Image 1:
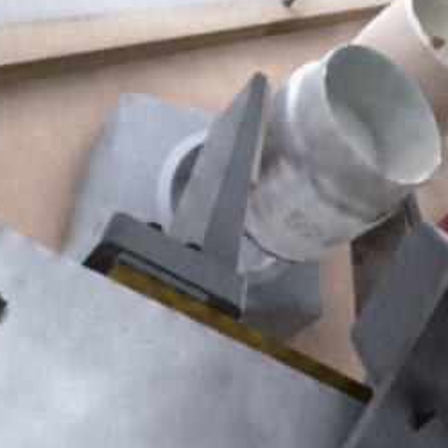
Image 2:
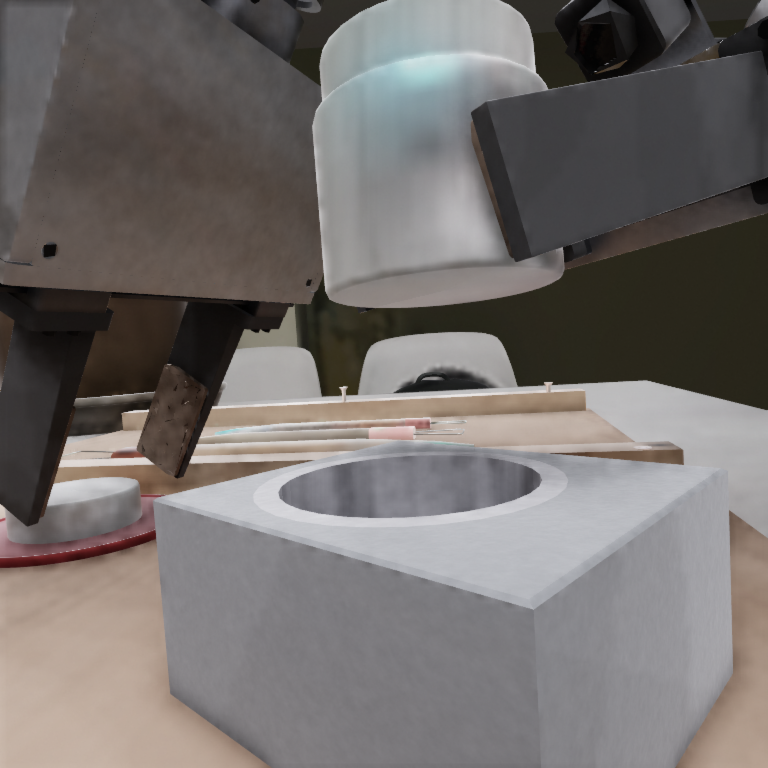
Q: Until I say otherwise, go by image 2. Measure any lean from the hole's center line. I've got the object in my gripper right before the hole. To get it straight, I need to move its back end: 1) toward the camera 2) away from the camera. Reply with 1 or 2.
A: 1

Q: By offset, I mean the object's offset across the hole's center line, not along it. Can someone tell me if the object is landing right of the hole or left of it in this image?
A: It's landing right of it.

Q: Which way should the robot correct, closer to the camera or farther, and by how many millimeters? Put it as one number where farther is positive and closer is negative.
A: -10 mm

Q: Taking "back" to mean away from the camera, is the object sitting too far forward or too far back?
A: too far back
